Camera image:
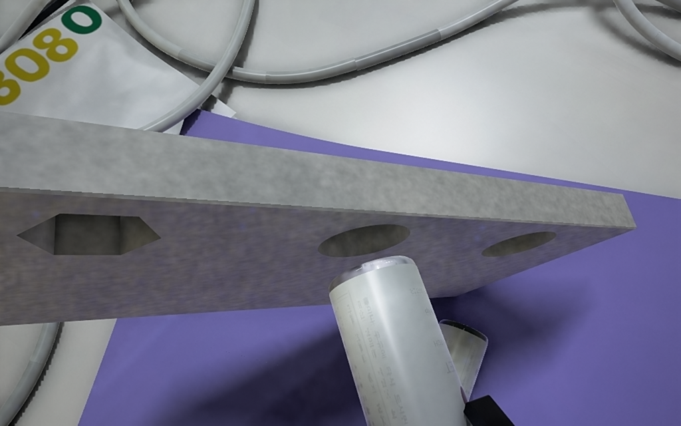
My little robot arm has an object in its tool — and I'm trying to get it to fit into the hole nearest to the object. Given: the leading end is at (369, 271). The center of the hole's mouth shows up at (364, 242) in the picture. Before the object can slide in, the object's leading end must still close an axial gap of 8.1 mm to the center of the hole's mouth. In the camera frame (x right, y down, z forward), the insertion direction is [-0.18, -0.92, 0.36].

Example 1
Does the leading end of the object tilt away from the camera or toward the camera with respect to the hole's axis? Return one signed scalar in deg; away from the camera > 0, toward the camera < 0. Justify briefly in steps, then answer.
If it were straight, the object would be seen about 77° from end-on
It's seen about 76° from end-on
Its tail end leans 77 - 76 = 1° toward the camera, so its leading end points away from the camera
=> 1

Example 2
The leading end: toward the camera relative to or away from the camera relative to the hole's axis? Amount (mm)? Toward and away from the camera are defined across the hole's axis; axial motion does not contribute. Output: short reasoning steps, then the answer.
Leading end at (369, 271), hole at (364, 242)
Gap along the axis ≈ 8.1 mm
Pushed straight in, it lands at (363, 242)
Its miss has a component of 0.7 px away from the camera
Scale that way ≈ 1.09 px/mm
Offset = 0.7 / 1.09 = 0.6 mm
=> away, 0.6 mm

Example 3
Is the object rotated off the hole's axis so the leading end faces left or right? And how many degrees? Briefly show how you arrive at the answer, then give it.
Leading end at (369, 271)
30 mm back along its center line: (409, 389)
If it were straight, that would be at (394, 392)
The difference has a component of 14.8 px right
At about 4.2 px/mm, that's 14.8 / 4.2 = 3.5 mm
Its tail end leans asin(3.5 / 30) = 7° that way, so its leading end points left
=> left, 7°

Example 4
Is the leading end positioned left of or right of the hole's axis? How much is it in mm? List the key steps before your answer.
Leading end at (369, 271), hole at (364, 242)
Gap along the axis ≈ 8.1 mm
Pushed straight in, it lands at (363, 242)
Its miss has a component of 0.3 px left
Scale that way ≈ 3.75 px/mm
Offset = 0.3 / 3.75 = 0.1 mm
=> left, 0.1 mm

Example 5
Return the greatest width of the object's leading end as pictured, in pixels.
89 px

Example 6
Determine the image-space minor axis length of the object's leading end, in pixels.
22 px

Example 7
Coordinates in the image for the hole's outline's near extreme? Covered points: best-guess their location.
(361, 227)

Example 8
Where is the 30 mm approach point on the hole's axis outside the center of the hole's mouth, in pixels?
(387, 357)

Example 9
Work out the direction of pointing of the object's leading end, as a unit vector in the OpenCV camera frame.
[-0.29, -0.88, 0.38]

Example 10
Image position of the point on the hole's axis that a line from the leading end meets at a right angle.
(370, 271)
